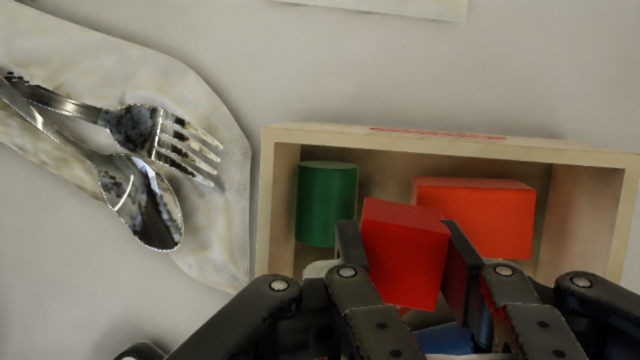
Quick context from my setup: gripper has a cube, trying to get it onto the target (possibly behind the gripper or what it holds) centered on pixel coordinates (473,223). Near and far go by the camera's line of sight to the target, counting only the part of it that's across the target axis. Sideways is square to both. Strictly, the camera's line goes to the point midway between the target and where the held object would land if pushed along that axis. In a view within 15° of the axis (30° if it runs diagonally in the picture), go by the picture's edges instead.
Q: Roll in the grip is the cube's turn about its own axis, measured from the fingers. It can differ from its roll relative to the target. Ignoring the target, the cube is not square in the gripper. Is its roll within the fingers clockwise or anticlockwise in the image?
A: Clockwise
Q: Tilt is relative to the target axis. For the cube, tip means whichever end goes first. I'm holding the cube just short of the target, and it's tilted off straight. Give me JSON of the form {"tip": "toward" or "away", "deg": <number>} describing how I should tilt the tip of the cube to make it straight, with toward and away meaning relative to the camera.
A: {"tip": "away", "deg": 4}
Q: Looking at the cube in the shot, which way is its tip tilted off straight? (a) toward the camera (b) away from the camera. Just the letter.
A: a
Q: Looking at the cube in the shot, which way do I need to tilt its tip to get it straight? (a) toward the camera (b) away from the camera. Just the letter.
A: b
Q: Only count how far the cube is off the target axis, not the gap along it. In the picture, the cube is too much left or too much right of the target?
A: Too much left
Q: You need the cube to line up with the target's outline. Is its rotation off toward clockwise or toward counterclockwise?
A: It's off toward clockwise.
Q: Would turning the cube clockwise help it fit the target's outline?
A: No.
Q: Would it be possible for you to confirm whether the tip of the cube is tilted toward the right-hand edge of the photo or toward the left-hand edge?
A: It is tilted toward the right-hand edge.
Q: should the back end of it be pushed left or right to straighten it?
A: right
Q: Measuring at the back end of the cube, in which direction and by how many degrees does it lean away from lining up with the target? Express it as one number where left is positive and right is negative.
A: +2°
